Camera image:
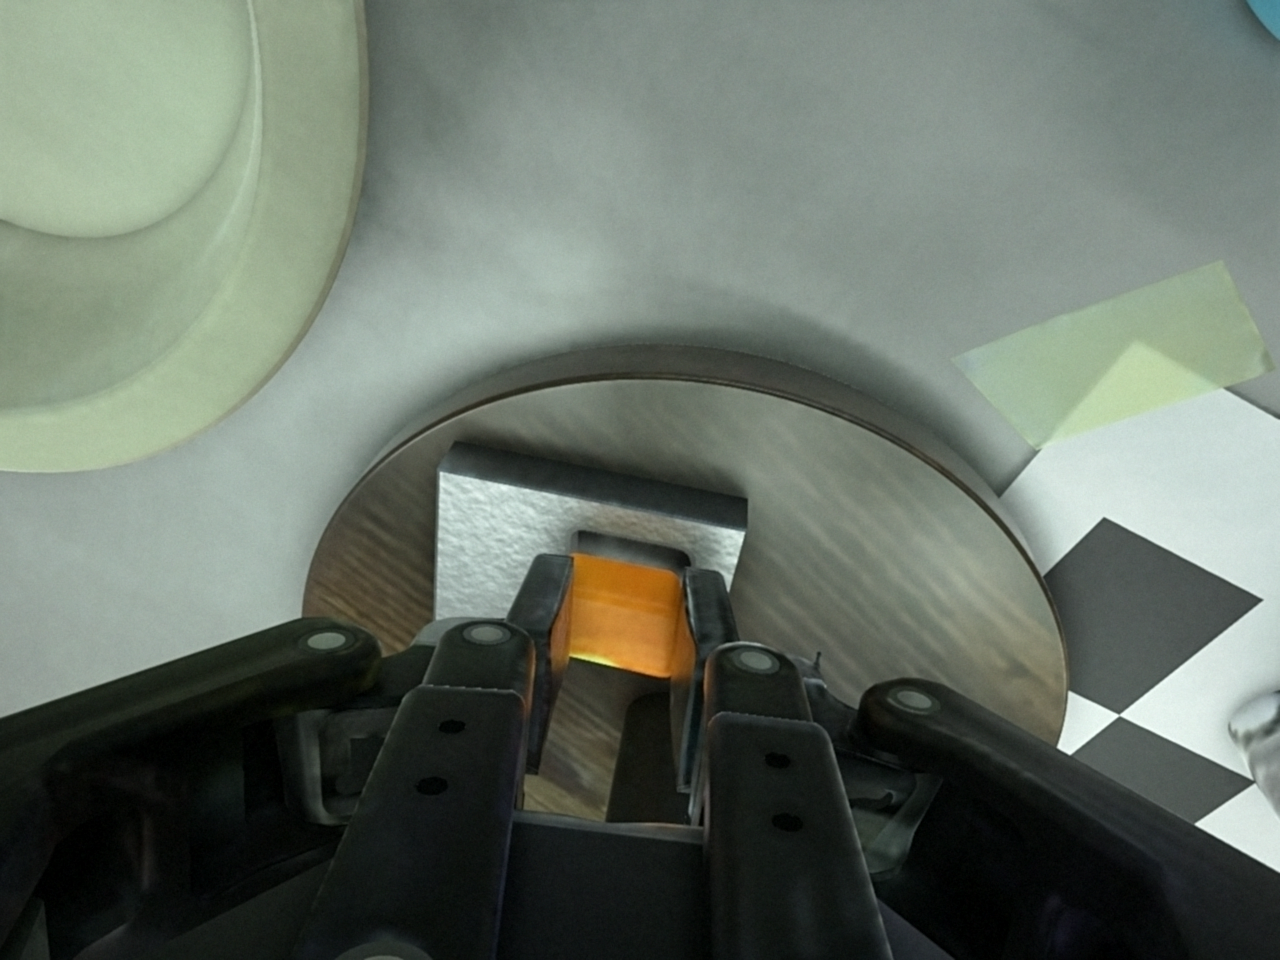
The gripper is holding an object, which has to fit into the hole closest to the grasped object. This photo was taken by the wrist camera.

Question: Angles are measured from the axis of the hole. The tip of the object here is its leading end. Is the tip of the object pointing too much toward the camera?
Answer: No
